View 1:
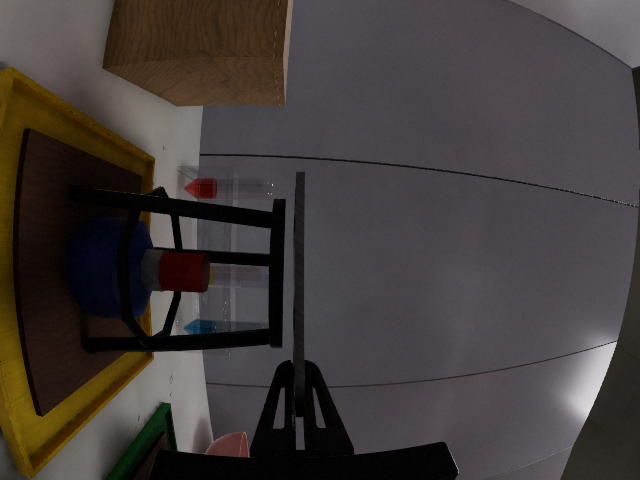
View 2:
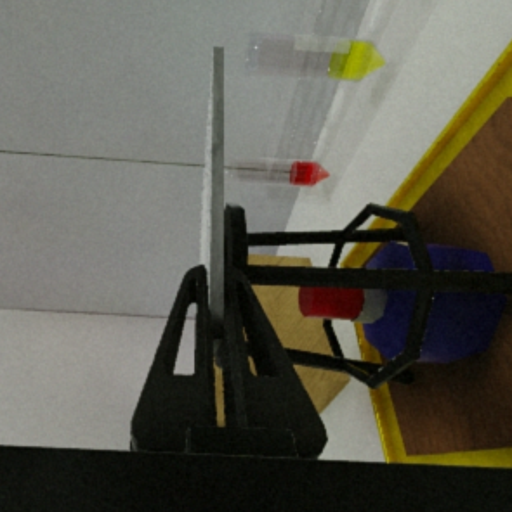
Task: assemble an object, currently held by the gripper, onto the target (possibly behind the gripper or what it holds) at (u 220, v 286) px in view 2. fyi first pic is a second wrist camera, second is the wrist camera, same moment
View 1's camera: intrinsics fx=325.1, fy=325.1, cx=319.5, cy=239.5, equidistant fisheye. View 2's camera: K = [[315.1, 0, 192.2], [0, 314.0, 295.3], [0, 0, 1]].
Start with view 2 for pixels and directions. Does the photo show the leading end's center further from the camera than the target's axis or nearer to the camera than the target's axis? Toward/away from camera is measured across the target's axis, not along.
Nearer
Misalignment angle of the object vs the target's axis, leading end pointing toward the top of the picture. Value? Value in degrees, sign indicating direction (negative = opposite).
1
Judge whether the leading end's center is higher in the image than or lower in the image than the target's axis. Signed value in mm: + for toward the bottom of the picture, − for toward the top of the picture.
-22.7
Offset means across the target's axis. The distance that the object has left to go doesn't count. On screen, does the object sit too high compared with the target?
Yes
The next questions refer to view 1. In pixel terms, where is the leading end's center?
[293, 296]
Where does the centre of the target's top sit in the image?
[283, 273]
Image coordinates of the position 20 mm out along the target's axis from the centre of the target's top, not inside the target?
[315, 273]
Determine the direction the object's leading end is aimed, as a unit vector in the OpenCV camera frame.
[-1.00, -0.01, -0.09]
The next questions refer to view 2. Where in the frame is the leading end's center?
[211, 246]
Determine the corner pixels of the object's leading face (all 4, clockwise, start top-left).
[223, 46], [223, 339], [203, 369], [206, 210]
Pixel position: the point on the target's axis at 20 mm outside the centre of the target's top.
[186, 284]
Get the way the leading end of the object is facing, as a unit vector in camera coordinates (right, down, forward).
[1.00, 0.03, 0.01]
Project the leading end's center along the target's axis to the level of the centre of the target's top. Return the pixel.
[224, 247]
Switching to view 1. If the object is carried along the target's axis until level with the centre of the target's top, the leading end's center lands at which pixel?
[283, 296]
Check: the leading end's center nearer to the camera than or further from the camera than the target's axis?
Further
